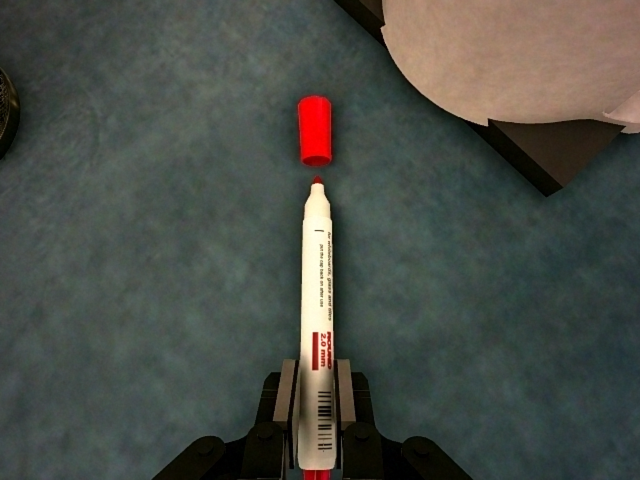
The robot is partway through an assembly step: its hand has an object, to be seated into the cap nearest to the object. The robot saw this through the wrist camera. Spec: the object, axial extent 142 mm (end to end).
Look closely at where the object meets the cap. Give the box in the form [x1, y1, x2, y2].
[280, 130, 380, 230]
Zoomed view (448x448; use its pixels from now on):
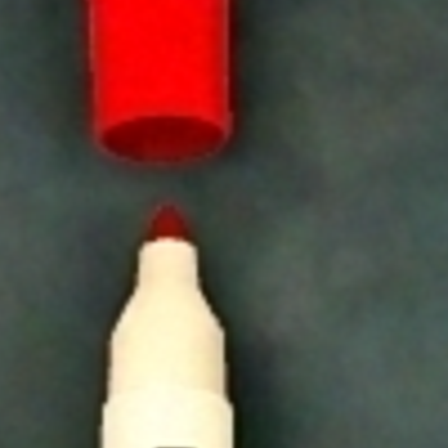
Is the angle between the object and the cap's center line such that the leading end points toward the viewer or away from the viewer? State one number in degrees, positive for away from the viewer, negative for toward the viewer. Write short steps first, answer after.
If it were straight, the object would be seen about 71° from end-on
It's seen about 59° from end-on
Its back end leans 71 - 59 = 12° toward the viewer, so its leading end points away from the viewer
=> 12
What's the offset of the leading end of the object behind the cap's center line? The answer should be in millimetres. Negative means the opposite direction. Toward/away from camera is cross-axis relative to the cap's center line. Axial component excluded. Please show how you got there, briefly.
Leading end at (168, 208), cap at (162, 138)
Gap along the axis ≈ 6.5 mm
Pushed straight in, it lands at (166, 155)
Its miss has a component of 17.1 px away from the viewer
Scale that way ≈ 3.17 px/mm
Offset = 17.1 / 3.17 = 5.4 mm
=> 5.4
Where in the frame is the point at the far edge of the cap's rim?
(163, 159)
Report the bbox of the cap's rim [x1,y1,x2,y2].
[104, 116, 220, 159]
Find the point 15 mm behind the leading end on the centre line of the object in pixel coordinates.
(167, 322)
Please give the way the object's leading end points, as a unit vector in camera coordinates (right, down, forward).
[0.00, -0.93, 0.38]
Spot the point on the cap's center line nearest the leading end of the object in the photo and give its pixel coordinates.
(164, 192)
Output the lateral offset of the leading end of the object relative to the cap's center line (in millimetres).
5.4
